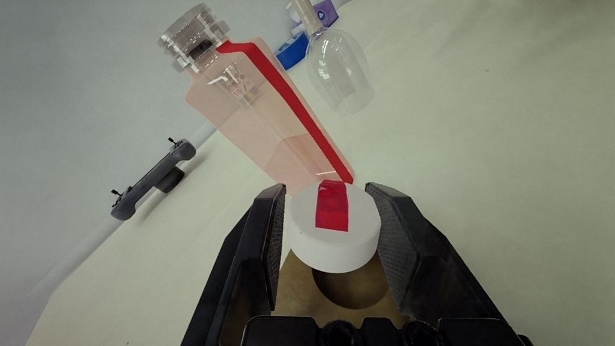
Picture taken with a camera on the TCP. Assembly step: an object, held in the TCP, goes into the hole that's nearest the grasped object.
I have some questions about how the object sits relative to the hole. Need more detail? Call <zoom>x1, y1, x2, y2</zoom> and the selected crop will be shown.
<zoom>240, 146, 440, 346</zoom>
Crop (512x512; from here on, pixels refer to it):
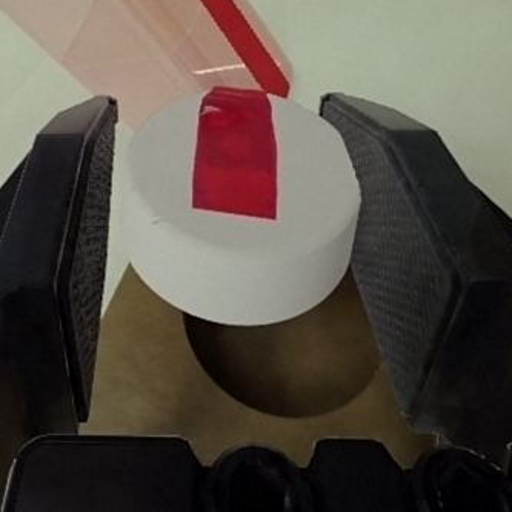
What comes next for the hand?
Tilt the object's rear end 4° left and 12° closer to the camera, pivoting on its leading end. Shift the object 10 mm right and 3 mm closer to the camera. Then guide it straight in.
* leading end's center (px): [234, 217]
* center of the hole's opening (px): [283, 300]
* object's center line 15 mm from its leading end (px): [242, 155]
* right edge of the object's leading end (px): [352, 234]
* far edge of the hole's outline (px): [285, 209]
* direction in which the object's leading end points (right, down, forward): [-0.01, 0.81, 0.58]
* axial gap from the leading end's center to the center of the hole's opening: 27 mm
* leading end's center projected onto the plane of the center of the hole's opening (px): [236, 281]
